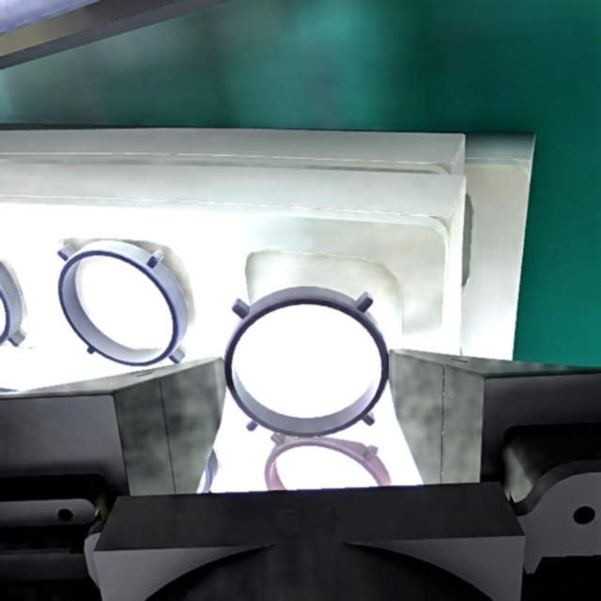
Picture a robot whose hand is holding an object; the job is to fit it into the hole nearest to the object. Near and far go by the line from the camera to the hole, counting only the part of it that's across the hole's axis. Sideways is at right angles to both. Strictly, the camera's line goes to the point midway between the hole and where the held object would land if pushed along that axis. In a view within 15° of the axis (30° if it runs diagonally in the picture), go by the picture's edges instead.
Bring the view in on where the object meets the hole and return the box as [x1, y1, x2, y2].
[180, 190, 450, 460]
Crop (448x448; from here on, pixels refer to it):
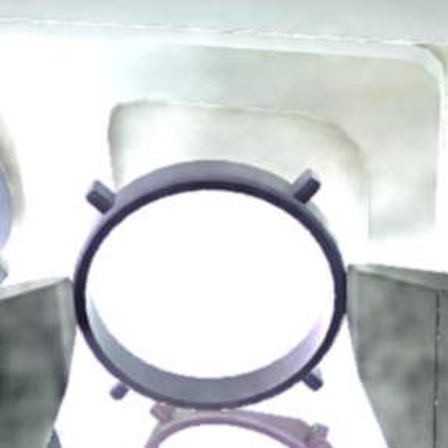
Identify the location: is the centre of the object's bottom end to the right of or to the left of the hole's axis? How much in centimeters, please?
Right, 0.04 cm
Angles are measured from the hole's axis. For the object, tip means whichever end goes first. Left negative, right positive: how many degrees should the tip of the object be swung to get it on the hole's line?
14°
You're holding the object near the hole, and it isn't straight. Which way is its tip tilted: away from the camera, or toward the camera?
away
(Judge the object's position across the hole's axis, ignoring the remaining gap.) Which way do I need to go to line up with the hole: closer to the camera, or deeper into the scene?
Closer to the camera.
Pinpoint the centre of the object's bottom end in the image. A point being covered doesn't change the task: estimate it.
(209, 279)
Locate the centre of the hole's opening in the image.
(230, 233)
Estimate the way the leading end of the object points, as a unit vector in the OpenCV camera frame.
[0.01, -0.43, 0.90]
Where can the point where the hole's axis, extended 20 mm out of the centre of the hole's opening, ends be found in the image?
(197, 297)
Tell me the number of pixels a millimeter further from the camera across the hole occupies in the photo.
4.3
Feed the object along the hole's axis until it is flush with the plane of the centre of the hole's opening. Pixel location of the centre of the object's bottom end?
(231, 237)
